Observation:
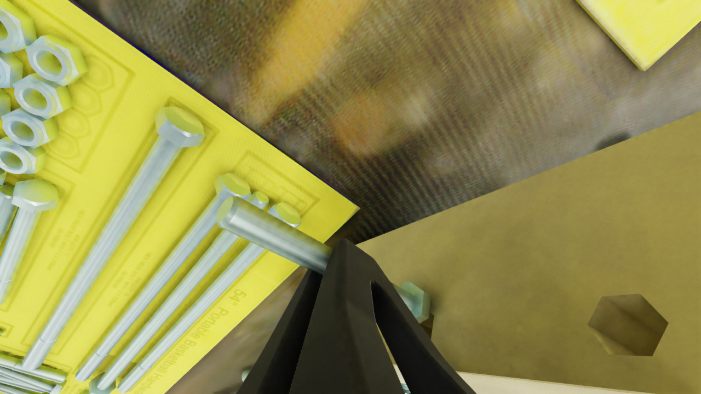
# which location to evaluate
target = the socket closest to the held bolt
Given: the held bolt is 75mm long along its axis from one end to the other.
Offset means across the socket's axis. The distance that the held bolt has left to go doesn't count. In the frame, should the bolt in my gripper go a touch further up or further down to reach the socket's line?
down
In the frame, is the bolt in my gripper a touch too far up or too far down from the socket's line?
up
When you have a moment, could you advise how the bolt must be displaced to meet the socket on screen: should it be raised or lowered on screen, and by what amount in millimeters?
Lowered, 5.9 mm
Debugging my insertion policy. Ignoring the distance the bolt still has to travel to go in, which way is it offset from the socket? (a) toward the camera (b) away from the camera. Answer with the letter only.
b
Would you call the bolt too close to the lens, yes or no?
No
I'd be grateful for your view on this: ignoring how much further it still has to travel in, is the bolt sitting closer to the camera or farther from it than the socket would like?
farther
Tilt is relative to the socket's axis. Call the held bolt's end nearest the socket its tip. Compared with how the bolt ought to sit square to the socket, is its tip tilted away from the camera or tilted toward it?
Away from the camera
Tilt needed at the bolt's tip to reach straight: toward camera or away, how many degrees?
Toward, 17°
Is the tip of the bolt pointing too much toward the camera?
No
